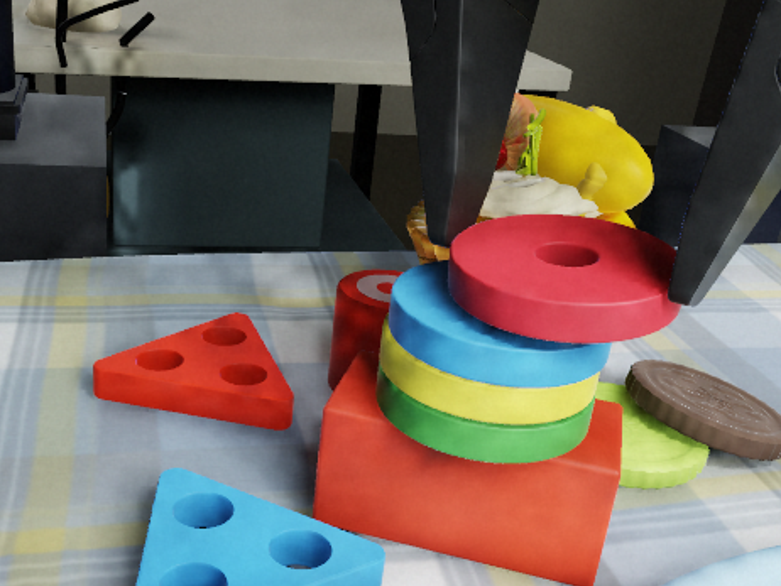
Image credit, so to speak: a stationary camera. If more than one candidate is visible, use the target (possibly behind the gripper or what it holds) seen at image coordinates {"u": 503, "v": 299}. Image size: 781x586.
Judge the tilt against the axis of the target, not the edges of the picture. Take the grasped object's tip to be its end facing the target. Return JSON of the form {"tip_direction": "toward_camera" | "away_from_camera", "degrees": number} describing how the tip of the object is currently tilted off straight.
{"tip_direction": "away_from_camera", "degrees": 3}

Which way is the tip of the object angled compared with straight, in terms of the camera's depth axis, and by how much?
Away from the camera, 3°

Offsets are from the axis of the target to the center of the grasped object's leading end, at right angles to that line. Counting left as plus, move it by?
11 mm

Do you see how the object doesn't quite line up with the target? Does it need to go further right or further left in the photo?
It needs to go further left.

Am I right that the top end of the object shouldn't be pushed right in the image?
No

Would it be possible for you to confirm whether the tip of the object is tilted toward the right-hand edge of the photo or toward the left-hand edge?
It is tilted toward the right-hand edge.

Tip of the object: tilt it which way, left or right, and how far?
4° to the left
